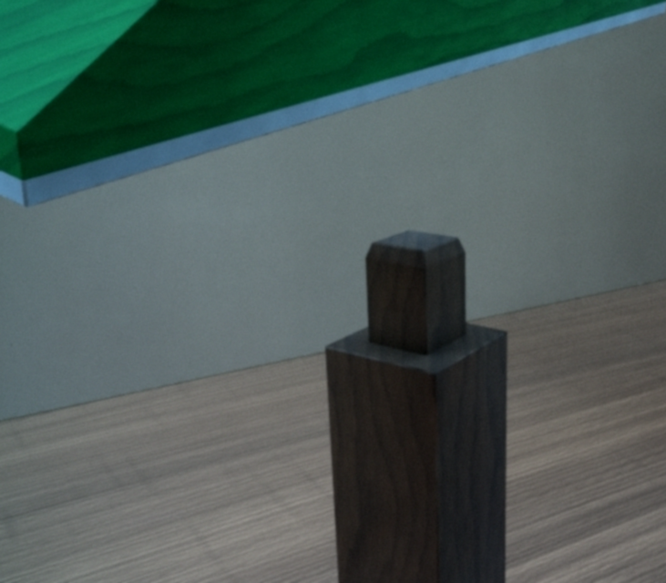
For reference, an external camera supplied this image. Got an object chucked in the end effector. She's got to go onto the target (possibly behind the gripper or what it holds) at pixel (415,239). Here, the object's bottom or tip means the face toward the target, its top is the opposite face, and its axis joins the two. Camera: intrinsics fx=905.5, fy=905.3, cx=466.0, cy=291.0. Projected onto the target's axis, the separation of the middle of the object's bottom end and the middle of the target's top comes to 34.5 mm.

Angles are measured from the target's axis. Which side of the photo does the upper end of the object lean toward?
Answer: The right.
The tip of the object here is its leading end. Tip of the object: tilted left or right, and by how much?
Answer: Left by 6°
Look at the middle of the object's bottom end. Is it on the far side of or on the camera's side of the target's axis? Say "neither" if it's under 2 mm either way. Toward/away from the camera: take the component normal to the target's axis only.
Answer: neither
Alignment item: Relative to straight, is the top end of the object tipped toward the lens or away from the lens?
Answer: The top end is tipped 12° toward the lens.
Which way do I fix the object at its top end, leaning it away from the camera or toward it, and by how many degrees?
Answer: Away from the camera, 12°
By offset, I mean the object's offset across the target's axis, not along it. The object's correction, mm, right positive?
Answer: -2 mm
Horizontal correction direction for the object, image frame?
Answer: left
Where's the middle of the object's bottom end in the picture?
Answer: (420, 52)
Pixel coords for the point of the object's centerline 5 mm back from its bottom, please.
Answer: (423, 24)
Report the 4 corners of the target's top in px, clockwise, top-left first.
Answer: (369, 241), (409, 229), (460, 237), (422, 250)
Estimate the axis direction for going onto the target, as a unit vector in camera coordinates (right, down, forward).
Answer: [0.00, 0.96, 0.30]
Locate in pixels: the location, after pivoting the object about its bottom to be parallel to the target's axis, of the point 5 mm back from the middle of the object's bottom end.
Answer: (420, 23)
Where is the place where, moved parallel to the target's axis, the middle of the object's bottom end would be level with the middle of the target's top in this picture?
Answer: (423, 238)
